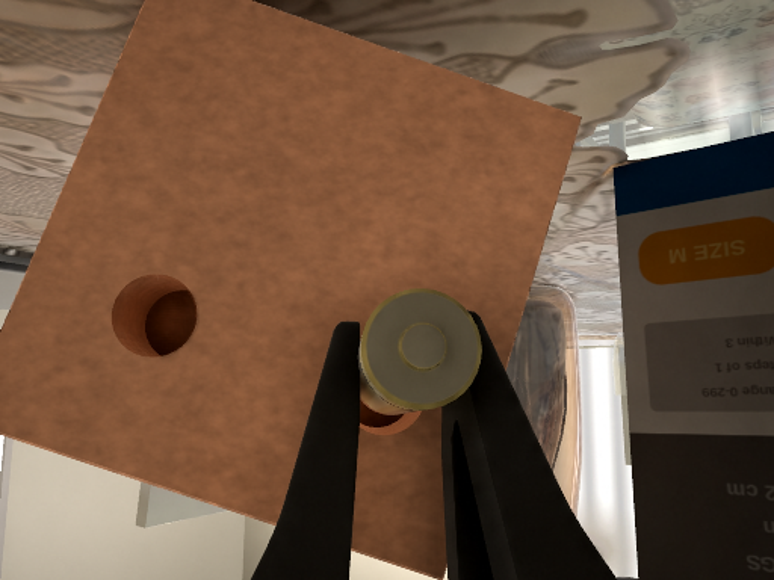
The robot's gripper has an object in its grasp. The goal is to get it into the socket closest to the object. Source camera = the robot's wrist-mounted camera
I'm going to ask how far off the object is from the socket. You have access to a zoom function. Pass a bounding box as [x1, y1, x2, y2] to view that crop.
[270, 300, 450, 480]
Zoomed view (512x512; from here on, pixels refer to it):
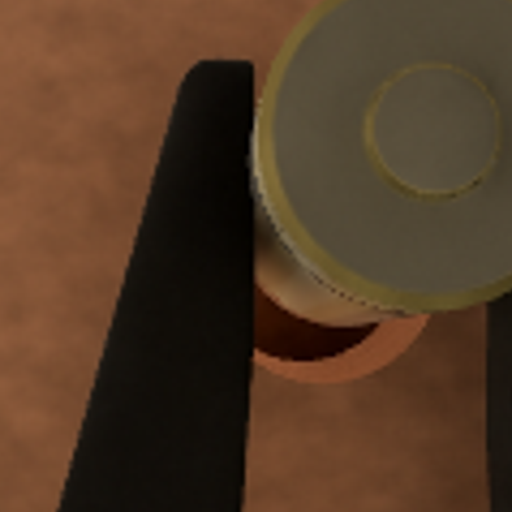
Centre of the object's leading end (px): (341, 218)
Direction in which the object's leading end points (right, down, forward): [-0.07, 0.20, 0.98]

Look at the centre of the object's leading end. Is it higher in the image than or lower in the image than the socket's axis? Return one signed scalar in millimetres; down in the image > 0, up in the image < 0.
-3

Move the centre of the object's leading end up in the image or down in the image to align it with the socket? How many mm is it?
Down, 3 mm

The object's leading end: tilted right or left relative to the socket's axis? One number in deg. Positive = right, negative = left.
0
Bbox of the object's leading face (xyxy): [235, 112, 446, 325]
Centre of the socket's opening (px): (324, 263)
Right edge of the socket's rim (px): (441, 263)
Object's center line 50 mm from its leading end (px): (436, 128)
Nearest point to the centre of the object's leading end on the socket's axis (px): (328, 264)
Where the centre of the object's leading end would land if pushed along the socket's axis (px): (336, 218)

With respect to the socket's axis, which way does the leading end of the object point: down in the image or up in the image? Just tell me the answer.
Down

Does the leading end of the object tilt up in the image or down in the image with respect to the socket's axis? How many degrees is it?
Down, 4°
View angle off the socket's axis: 4°
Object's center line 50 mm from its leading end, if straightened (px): (446, 205)

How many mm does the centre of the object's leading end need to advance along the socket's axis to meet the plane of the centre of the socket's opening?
Can't tell exactly from nearly end-on: roughly 0 to 7 mm. A side view would settle it.

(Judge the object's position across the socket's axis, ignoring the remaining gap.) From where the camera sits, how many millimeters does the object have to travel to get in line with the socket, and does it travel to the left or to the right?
1 mm, to the left

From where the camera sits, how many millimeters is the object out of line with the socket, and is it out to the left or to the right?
1 mm, to the right
